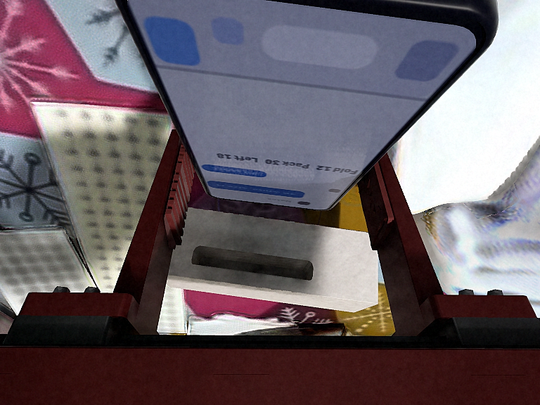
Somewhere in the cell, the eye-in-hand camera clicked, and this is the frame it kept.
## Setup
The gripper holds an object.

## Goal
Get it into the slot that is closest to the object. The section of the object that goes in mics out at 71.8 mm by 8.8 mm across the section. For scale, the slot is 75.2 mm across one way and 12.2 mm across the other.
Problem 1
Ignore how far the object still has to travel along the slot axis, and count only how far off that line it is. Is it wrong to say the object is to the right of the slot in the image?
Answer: No
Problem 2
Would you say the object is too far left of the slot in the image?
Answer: No
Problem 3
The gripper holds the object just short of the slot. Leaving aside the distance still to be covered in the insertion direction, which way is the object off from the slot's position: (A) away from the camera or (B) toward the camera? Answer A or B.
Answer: A
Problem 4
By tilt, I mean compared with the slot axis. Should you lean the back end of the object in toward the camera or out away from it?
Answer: away
